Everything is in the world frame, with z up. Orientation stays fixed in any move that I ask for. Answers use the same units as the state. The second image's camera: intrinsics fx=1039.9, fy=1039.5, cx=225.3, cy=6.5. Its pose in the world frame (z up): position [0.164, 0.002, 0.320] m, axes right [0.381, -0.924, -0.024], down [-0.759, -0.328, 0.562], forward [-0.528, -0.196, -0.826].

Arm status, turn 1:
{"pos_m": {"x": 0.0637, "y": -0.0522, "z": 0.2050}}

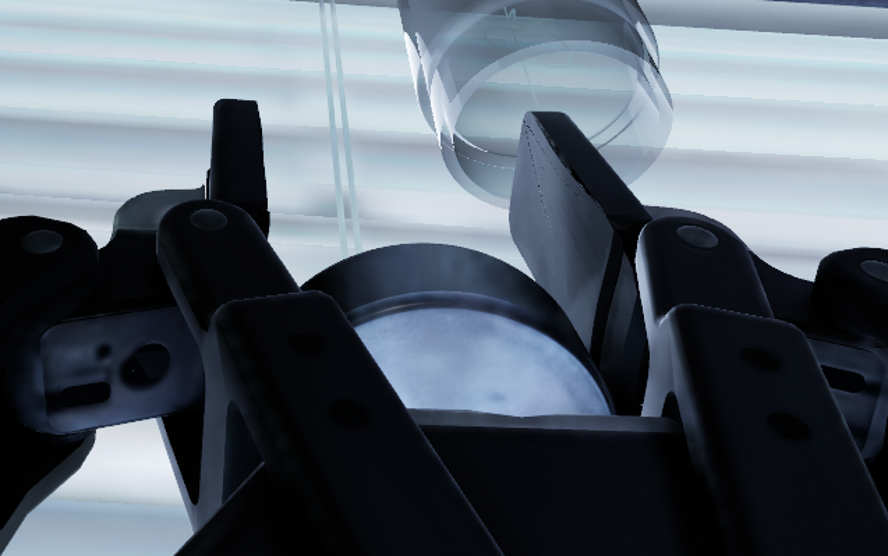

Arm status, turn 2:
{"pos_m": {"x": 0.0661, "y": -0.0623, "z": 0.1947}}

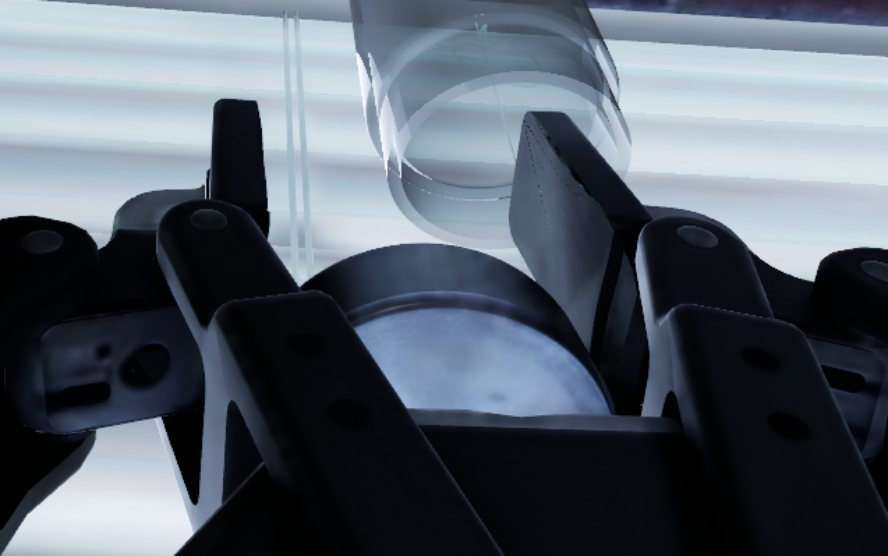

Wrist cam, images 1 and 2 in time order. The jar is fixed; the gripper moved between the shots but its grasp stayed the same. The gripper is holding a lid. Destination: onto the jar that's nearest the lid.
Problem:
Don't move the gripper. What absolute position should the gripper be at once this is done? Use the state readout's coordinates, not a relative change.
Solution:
{"x": 0.0661, "y": -0.0623, "z": 0.1947}
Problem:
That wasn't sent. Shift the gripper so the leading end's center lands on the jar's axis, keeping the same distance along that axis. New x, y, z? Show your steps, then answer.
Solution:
Now at {"x": 0.0661, "y": -0.0623, "z": 0.1947}
Move by {"x": 0.0108, "y": -0.0167, "z": 0.0000}
x: 0.0661 + 0.0108 = 0.0769
y: -0.0623 - 0.0167 = -0.0790
z: 0.1947 + 0.0000 = 0.1947
Answer: {"x": 0.0769, "y": -0.0790, "z": 0.1947}
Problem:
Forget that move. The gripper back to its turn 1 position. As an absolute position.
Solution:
{"x": 0.0637, "y": -0.0522, "z": 0.2050}
